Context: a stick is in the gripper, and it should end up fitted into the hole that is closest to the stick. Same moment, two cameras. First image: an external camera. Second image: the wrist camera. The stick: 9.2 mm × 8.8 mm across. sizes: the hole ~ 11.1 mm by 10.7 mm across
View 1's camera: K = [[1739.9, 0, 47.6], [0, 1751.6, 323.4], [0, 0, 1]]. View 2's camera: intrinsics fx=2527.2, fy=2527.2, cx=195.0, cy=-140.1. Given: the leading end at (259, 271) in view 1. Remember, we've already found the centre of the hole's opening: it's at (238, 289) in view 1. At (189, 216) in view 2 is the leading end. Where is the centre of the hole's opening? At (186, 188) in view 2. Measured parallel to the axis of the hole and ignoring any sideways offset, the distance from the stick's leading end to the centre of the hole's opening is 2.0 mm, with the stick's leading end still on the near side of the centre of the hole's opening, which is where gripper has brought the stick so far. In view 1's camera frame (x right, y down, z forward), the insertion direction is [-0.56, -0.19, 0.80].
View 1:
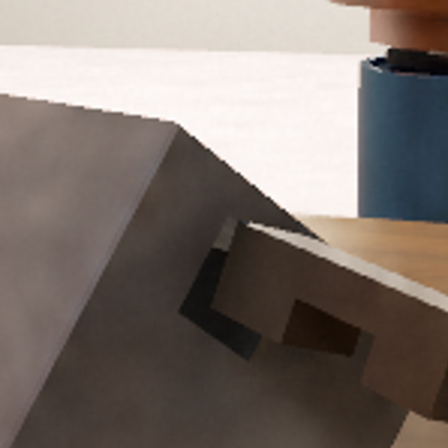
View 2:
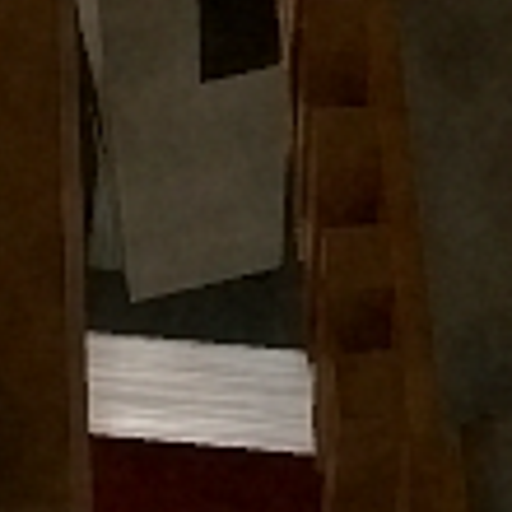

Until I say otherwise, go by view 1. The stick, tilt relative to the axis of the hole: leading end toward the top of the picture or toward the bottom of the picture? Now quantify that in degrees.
7° up
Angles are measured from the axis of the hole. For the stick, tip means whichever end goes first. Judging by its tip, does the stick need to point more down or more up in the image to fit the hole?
down
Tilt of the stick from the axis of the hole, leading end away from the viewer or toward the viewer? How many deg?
1° away
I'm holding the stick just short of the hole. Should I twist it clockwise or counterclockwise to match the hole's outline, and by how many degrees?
Clockwise, 19 degrees.
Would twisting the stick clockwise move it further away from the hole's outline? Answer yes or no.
No
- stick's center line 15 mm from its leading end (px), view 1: (360, 318)
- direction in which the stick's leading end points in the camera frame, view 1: [-0.51, -0.31, 0.80]
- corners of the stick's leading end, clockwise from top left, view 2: (98, 167), (244, 133), (280, 266), (131, 302)
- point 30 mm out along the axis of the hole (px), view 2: (178, 49)
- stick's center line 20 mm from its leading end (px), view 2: (183, 88)
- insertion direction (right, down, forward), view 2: [0.01, 0.35, 0.93]
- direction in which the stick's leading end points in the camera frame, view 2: [0.01, 0.47, 0.88]
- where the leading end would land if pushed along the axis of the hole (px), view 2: (189, 223)
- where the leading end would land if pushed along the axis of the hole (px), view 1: (246, 268)
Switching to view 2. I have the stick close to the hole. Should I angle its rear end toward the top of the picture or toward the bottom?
Bottom
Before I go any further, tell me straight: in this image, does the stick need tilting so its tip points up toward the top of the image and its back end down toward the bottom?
Yes
